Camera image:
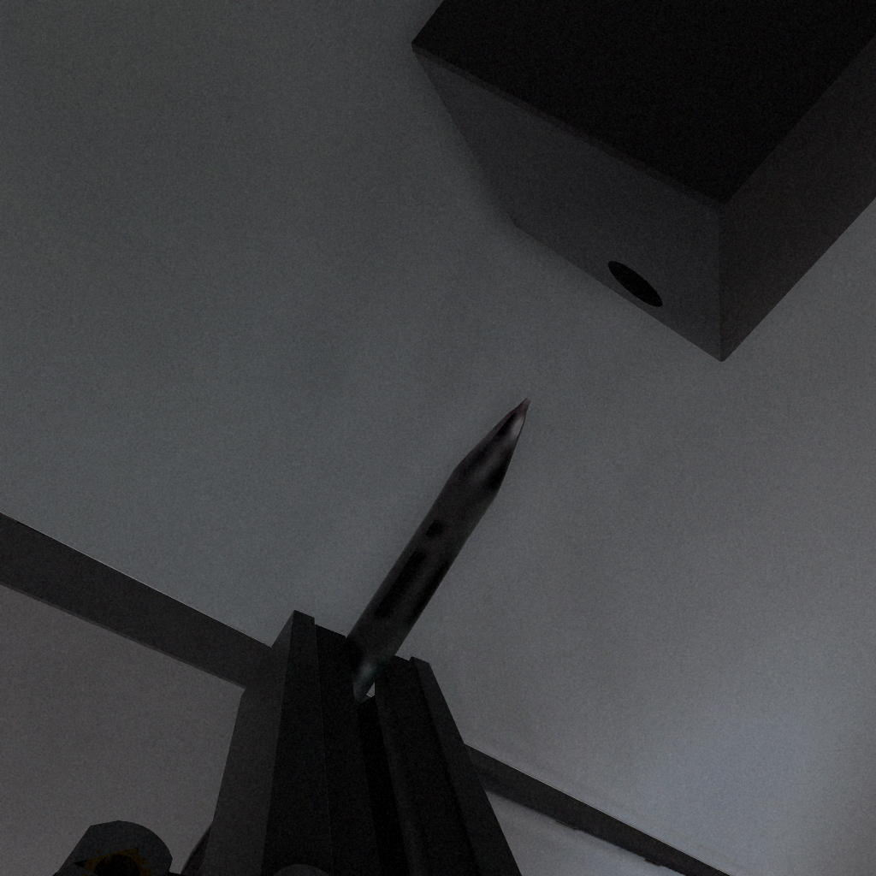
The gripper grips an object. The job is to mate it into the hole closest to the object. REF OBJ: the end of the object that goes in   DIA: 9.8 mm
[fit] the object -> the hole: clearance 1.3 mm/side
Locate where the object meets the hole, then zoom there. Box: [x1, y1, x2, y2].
[320, 220, 700, 600]
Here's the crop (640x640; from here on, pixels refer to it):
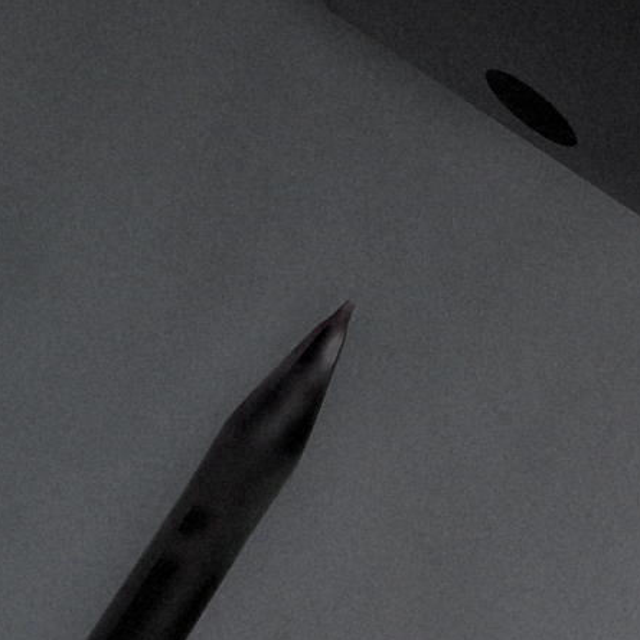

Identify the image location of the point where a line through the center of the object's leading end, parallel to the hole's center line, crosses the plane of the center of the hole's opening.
[520, 110]

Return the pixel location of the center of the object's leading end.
[351, 301]

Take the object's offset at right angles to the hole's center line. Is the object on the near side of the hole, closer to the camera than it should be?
No
